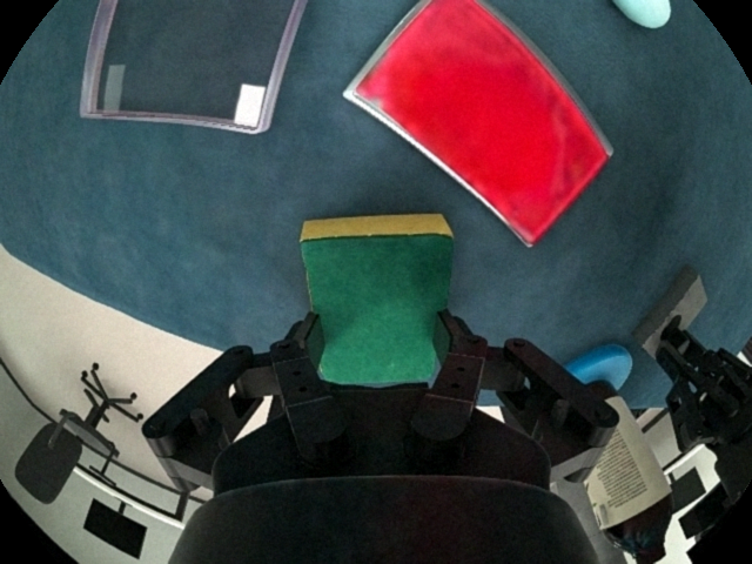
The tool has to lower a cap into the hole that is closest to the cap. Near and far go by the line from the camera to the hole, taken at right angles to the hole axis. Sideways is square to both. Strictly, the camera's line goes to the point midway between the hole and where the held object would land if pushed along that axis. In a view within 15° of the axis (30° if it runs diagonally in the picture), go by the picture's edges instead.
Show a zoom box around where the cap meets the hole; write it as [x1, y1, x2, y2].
[600, 270, 720, 390]
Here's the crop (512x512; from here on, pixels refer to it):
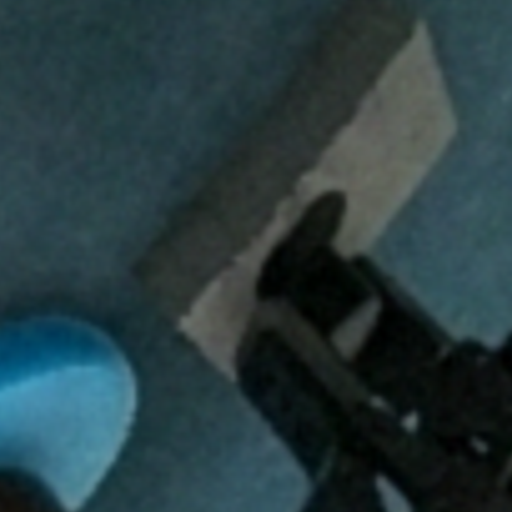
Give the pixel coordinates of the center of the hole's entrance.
(301, 248)
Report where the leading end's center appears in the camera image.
(293, 294)
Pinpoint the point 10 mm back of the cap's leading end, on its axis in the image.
(317, 322)
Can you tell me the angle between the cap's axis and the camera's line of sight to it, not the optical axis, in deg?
70.9
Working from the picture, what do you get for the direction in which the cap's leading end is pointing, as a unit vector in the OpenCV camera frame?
[-0.04, -0.52, 0.85]
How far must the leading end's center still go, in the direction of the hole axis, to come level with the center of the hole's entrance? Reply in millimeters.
1.5 mm
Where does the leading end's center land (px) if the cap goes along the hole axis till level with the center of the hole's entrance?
(289, 290)
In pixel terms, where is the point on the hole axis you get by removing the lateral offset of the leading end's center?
(305, 252)
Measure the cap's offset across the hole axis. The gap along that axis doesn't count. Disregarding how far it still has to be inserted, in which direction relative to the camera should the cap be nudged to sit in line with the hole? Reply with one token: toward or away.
toward
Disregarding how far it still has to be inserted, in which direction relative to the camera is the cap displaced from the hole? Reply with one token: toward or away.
away
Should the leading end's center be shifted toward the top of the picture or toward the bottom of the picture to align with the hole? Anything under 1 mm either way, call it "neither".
Up
